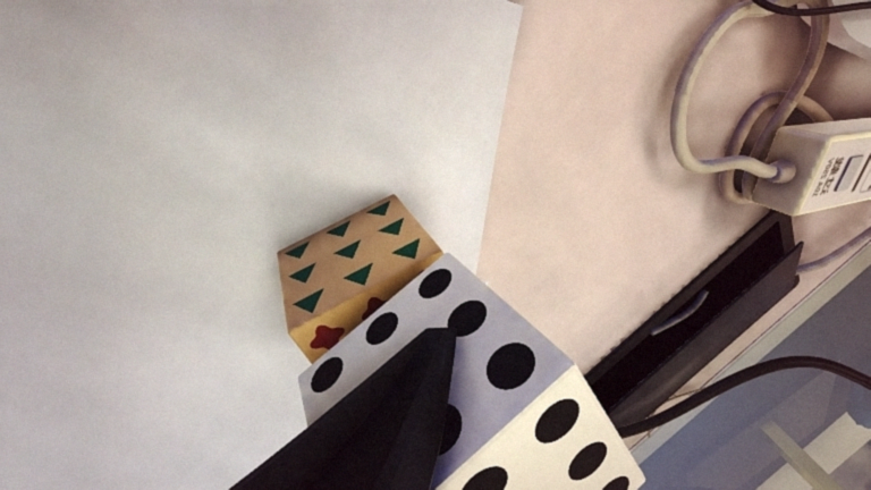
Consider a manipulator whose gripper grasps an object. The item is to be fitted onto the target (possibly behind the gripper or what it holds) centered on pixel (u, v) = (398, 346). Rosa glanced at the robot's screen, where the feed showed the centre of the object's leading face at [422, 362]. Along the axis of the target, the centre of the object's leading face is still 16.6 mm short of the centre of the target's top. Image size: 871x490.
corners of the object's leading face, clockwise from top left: [295, 375], [446, 249], [521, 353], [403, 458]
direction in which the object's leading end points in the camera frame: [-0.40, -0.36, 0.84]
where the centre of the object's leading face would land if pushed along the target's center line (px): [407, 332]

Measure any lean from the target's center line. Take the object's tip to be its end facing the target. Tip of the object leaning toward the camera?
No

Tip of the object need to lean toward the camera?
Yes

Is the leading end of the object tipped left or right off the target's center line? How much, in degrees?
left, 3°

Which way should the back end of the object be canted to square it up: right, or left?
It should be canted left.

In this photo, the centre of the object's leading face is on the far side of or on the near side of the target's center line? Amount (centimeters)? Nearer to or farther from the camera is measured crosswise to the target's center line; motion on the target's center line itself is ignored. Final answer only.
near side, 0.4 cm

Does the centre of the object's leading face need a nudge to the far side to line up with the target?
yes

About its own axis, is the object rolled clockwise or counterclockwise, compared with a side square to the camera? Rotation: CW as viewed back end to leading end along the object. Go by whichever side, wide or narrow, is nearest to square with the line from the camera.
counterclockwise

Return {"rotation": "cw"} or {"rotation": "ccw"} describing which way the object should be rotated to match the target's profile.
{"rotation": "cw"}
